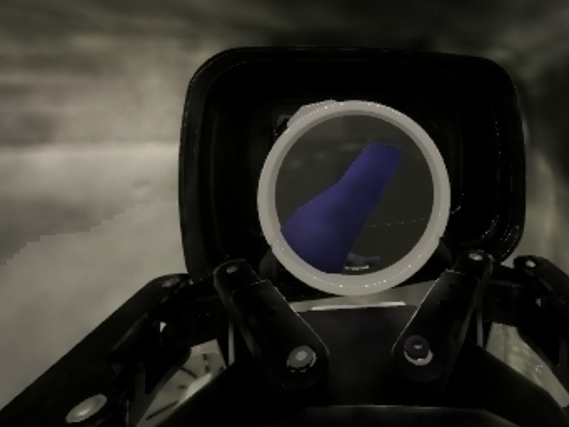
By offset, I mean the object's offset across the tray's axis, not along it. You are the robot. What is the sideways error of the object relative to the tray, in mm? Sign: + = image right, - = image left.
-23.6 mm
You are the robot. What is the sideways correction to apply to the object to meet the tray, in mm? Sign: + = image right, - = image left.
+23.6 mm
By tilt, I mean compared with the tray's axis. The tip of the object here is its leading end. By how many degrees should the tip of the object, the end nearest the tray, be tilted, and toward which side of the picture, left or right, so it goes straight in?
11° to the left
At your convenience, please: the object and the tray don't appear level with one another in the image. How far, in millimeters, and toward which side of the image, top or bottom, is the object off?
Toward the bottom, 11.1 mm
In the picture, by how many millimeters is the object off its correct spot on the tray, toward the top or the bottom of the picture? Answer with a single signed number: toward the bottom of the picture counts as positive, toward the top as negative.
+11.1 mm
